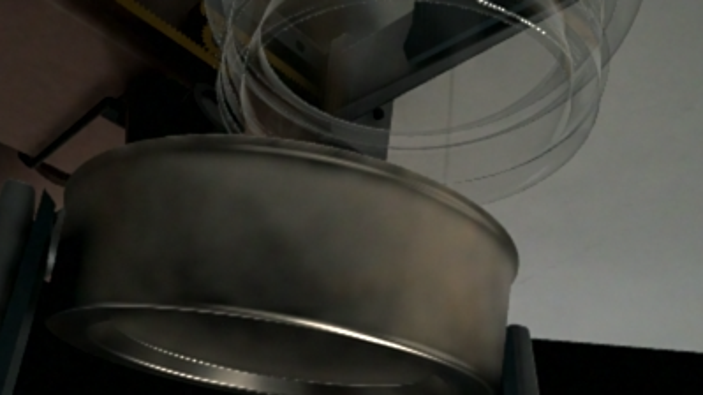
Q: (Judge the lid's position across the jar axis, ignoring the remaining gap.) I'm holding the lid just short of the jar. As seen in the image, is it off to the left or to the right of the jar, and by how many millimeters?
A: To the left, 15.1 mm
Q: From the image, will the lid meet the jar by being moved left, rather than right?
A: No
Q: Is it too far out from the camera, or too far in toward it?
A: Too far out from the camera, 6.7 mm.
